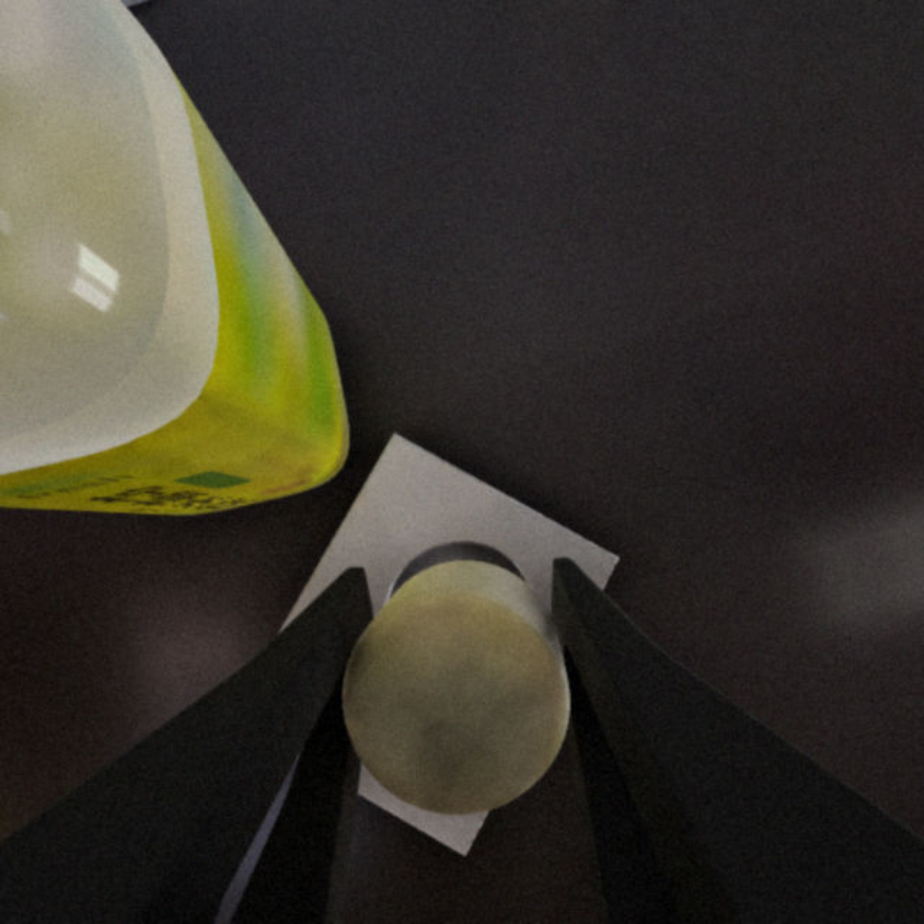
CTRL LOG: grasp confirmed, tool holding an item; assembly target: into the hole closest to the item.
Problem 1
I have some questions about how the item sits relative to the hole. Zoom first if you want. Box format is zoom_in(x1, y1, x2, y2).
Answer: zoom_in(310, 440, 650, 780)
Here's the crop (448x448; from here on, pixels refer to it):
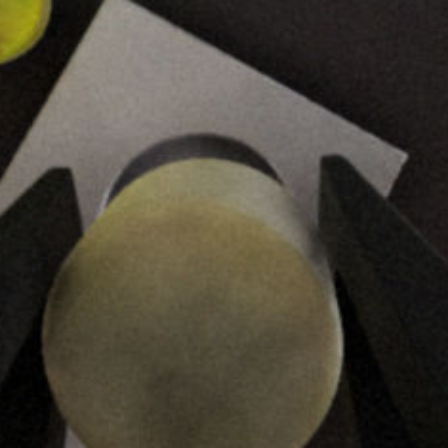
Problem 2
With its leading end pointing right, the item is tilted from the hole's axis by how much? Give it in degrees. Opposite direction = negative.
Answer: 6.0
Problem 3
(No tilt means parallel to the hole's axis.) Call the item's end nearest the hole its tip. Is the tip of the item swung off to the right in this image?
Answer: Yes.
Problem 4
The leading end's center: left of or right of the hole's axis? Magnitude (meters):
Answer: 0.0002 m right
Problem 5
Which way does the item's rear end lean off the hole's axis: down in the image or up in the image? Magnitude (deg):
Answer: 8.1 degrees down
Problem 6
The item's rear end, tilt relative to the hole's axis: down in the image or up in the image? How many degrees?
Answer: 8.1 degrees down
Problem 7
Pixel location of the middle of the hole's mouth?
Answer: (198, 238)
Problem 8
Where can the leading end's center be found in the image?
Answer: (204, 282)
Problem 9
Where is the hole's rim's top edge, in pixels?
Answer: (198, 132)
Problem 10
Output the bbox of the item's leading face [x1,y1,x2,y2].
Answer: [83, 158, 329, 405]
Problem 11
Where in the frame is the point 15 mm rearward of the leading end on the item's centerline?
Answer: (194, 328)
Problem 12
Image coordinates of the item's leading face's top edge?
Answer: (203, 157)
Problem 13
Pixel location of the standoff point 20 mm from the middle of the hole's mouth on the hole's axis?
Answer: (201, 258)
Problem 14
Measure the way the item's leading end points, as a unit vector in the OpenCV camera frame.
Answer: [0.09, -0.03, 1.00]
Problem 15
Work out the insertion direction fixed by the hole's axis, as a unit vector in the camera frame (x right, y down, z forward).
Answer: [-0.02, 0.11, 0.99]
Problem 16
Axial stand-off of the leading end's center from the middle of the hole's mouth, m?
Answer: Unclear from nearly end-on: roughly 0.0320 to 0.0470 m. A side view would help.
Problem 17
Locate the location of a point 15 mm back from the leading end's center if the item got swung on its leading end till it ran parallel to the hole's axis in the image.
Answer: (208, 310)
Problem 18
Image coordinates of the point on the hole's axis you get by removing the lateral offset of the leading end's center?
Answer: (203, 280)
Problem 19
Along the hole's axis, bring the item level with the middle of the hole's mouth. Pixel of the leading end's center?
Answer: (199, 239)
